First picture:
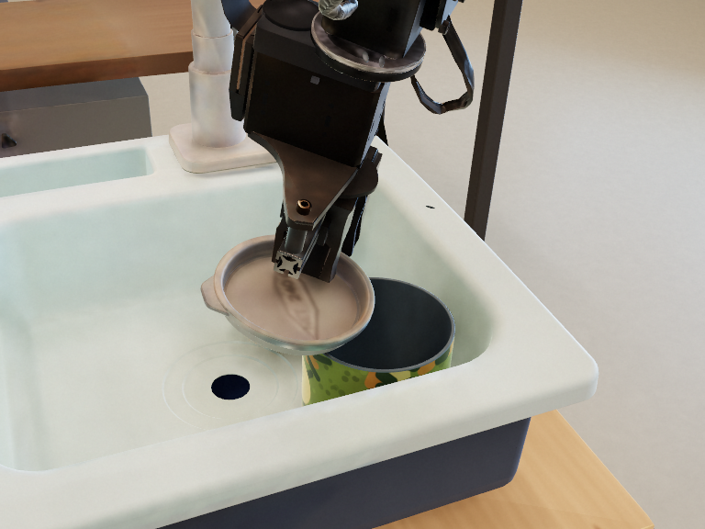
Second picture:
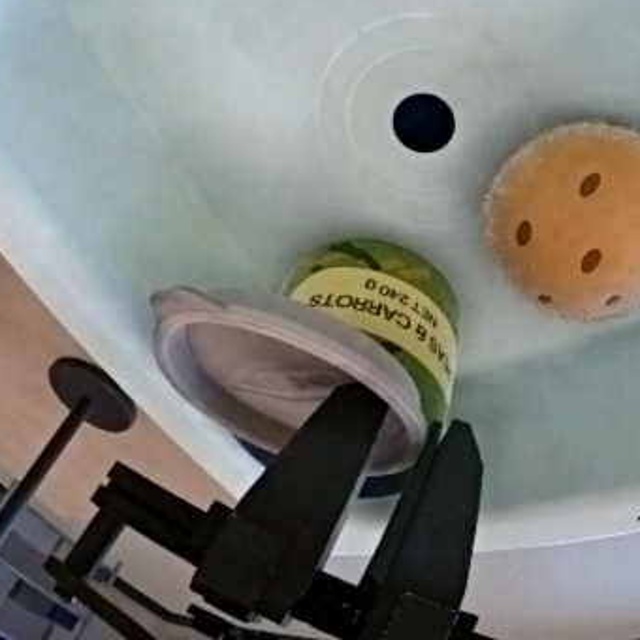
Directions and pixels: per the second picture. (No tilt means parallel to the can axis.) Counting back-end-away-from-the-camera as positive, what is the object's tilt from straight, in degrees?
12.5 degrees

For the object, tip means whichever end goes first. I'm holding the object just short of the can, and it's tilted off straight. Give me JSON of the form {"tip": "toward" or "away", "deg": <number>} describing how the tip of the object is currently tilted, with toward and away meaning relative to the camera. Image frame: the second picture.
{"tip": "toward", "deg": 12.5}

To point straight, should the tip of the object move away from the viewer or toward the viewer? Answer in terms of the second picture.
away

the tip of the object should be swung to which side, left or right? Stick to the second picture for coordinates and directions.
left

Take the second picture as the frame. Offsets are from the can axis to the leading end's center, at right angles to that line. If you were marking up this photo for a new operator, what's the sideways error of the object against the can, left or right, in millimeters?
Left, 13.4 mm

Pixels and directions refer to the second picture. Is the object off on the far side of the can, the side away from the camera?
No
